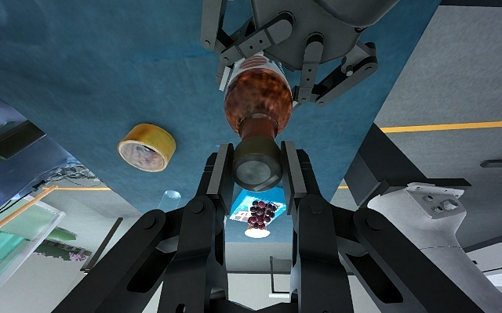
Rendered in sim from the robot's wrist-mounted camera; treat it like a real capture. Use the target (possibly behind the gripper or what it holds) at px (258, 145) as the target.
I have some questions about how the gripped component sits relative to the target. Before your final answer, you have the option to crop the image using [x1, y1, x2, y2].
[210, 100, 320, 210]
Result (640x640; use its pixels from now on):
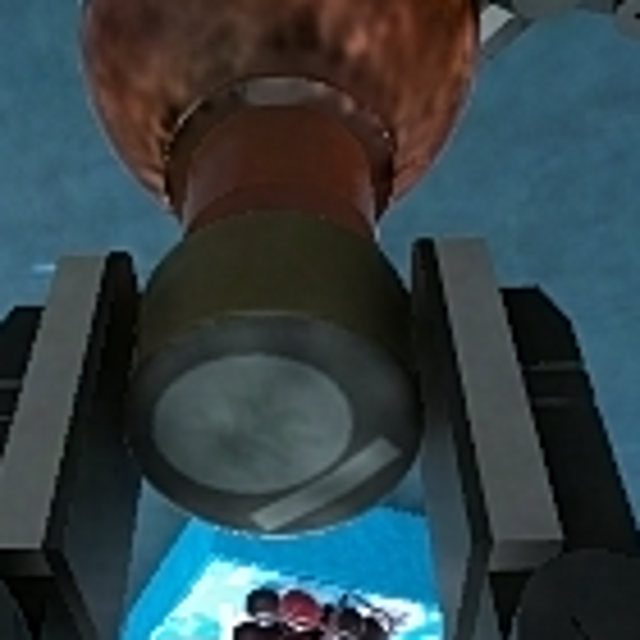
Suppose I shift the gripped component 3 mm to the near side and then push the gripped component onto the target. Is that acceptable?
Not yet. That move goes the wrong way. Tilt the gripped component's back end 10 deg to the far side, pivoting on its leading end. Move the gripped component 3 mm to the far side. Then slide it straight on.
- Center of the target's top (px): (279, 262)
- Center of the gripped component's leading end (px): (274, 331)
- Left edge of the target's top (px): (178, 263)
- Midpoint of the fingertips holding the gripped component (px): (274, 346)
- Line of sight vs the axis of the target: 41 deg
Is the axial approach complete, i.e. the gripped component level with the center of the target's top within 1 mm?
No
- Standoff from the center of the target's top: 15 mm
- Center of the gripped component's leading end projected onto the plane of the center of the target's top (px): (274, 246)
